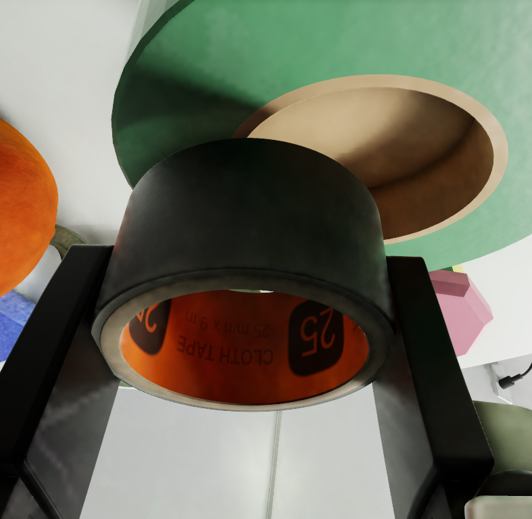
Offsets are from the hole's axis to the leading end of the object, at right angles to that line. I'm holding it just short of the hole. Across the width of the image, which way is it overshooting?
To the left.
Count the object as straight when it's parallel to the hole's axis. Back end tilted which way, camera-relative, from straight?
Toward the camera.
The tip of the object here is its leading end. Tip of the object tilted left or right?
Left
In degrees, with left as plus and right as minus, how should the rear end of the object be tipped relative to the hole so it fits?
+2°
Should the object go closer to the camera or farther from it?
Closer
